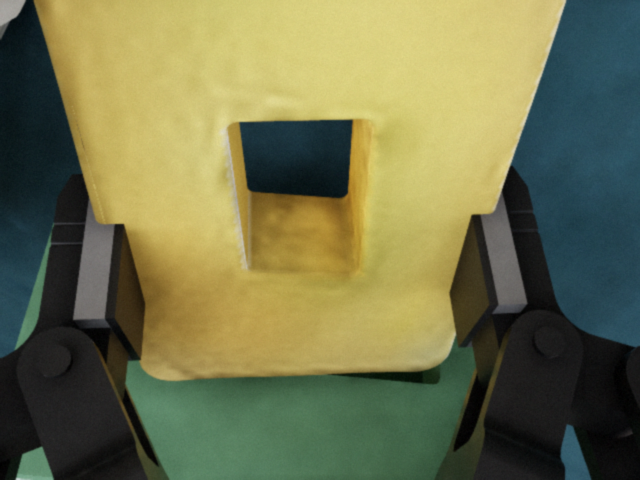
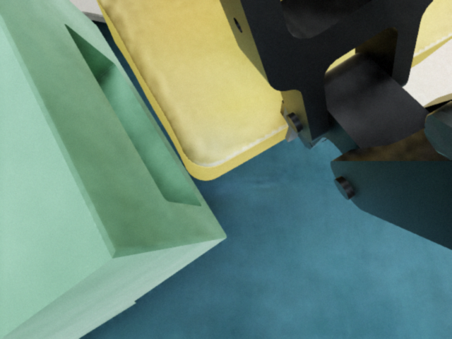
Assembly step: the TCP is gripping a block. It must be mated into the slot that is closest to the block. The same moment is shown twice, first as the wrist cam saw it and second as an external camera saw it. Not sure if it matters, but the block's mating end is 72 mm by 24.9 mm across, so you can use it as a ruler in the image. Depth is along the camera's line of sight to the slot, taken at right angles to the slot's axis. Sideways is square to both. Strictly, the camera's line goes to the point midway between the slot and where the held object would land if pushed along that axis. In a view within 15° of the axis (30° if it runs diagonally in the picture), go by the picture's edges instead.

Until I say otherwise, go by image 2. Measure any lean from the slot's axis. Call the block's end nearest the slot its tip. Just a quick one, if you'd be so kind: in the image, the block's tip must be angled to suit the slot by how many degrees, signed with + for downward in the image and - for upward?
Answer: +12°

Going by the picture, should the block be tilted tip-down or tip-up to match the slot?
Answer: tip-down

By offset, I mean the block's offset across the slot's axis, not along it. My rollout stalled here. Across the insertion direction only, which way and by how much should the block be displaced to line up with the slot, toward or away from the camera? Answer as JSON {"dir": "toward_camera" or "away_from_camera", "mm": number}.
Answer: {"dir": "away_from_camera", "mm": 8}

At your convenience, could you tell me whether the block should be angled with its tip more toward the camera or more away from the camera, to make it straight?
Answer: Away

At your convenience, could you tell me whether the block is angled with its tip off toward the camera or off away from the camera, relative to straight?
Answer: Toward

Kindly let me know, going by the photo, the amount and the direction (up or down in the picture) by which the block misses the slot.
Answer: Up, 4 mm

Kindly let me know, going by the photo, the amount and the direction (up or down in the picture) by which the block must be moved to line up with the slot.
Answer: Down, 4 mm
